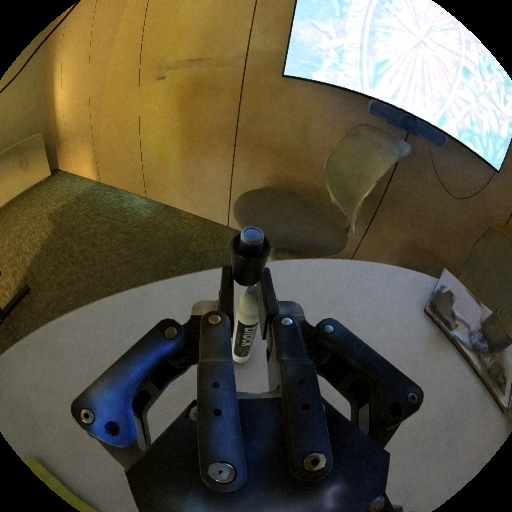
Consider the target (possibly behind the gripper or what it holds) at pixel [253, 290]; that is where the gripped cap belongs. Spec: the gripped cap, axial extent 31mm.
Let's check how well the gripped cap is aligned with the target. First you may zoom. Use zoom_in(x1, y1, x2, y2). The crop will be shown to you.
zoom_in(190, 200, 290, 300)
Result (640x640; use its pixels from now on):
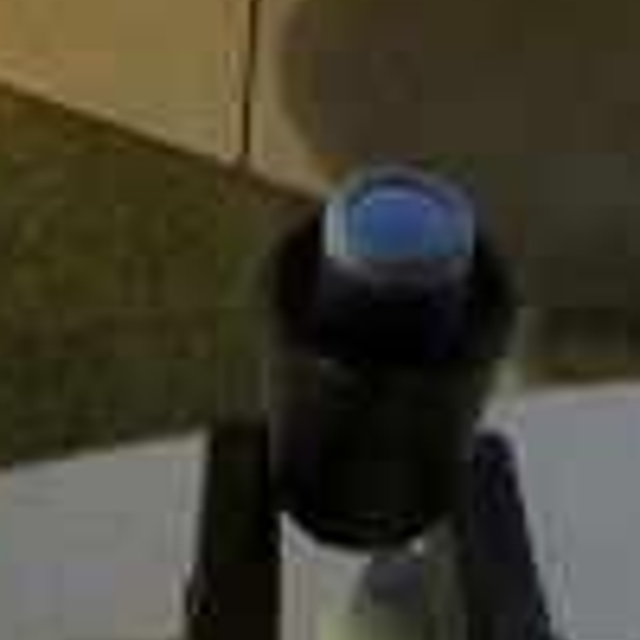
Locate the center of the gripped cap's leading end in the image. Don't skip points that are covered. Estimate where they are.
[362, 481]
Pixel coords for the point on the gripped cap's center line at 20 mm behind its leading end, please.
[386, 319]
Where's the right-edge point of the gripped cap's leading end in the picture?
[453, 497]
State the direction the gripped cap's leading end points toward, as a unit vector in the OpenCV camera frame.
[-0.12, 0.66, 0.74]
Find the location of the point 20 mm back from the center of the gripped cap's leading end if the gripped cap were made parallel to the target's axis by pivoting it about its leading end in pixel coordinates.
[390, 301]
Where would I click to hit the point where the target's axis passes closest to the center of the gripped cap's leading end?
[430, 461]
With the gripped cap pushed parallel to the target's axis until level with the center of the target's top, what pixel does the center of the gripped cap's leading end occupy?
[344, 598]
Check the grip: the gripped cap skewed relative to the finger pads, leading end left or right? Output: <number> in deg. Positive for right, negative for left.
-1
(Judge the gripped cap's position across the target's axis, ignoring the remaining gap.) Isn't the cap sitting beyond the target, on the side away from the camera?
No
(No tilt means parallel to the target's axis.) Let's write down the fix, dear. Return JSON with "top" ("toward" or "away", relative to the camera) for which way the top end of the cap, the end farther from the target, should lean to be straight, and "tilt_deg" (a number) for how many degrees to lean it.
{"top": "away", "tilt_deg": 6}
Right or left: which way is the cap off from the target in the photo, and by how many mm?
Left, 5 mm
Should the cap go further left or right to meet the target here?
right
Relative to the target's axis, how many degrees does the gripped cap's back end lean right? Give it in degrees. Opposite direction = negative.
0
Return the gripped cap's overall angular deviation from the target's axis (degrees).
6
